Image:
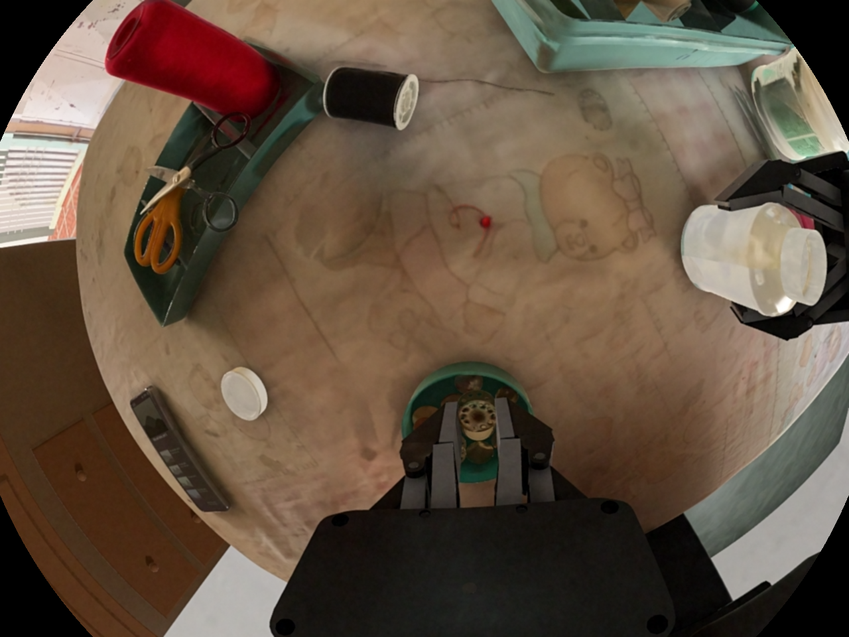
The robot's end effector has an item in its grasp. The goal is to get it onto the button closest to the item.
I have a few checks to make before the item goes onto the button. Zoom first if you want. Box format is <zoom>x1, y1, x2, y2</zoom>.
<zoom>420, 320, 520, 420</zoom>
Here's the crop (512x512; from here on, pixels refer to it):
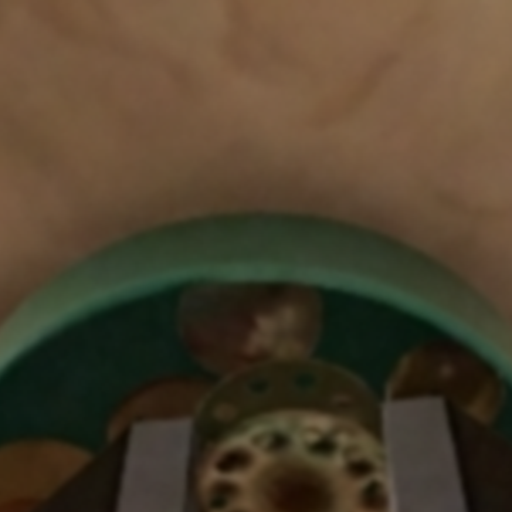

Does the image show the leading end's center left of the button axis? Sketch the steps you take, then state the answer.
Leading end at [289, 437], button at [249, 321]
Gap along the axis ≈ 29.9 mm
Pushed straight on, it lands at [286, 317]
Its miss has a component of 36.4 px right
Scale that way ≈ 8.18 px/mm
Offset = 36.4 / 8.18 = 4.4 mm
So: no

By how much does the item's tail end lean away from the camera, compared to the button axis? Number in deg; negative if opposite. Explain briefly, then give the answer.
Leading end at [289, 437]
10 mm back along its center line: [291, 493]
If it were straight, that would be at [290, 485]
The difference has a component of 7.9 px farther from the camera
At about 8.46 px/mm, that's 7.9 / 8.46 = 0.9 mm
Its tail end leans asin(0.9 / 10) = 5° that way, so its leading end points closer to the camera
So: 5
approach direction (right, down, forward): [0.14, -0.24, 0.96]
